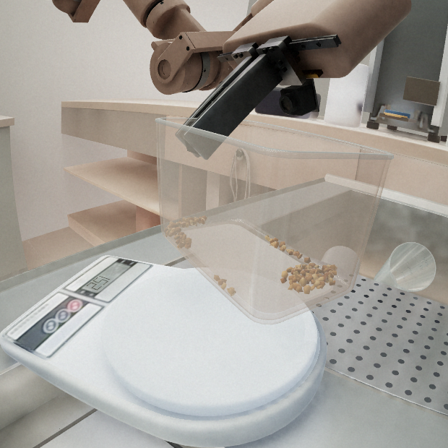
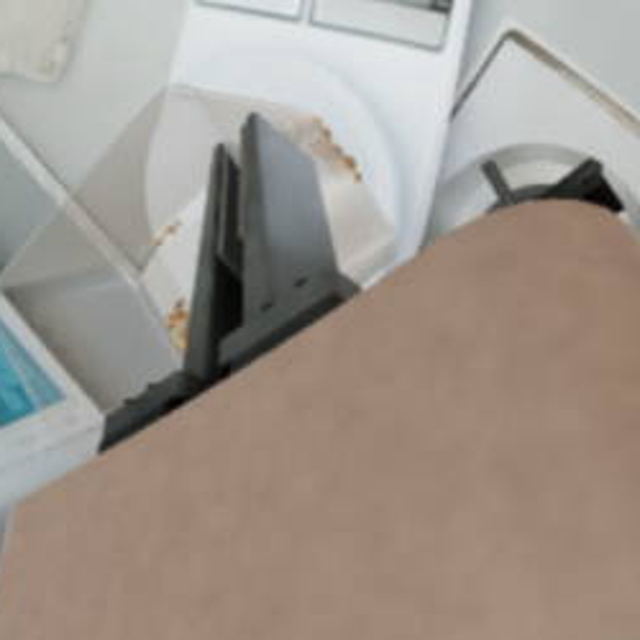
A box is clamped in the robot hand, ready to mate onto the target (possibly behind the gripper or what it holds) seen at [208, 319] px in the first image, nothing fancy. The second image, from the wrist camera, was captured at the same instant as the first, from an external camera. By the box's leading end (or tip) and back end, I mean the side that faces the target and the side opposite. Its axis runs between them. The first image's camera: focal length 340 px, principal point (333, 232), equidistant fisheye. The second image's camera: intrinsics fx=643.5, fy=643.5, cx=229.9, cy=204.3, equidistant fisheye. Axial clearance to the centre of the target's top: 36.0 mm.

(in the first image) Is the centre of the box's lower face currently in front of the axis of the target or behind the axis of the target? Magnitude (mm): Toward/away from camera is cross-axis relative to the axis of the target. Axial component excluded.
15.2 mm behind
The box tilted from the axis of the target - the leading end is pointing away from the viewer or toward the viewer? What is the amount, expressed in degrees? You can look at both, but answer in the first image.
0°
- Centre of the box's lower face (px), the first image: (245, 259)
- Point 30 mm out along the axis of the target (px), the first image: (206, 278)
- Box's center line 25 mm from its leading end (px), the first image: (247, 222)
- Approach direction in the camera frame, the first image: [-0.15, 0.92, 0.36]
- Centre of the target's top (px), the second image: (254, 197)
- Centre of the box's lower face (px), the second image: (246, 259)
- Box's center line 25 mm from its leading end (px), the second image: (212, 271)
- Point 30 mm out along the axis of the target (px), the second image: (218, 203)
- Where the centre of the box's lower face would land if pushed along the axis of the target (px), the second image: (287, 245)
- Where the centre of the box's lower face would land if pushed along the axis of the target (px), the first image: (243, 306)
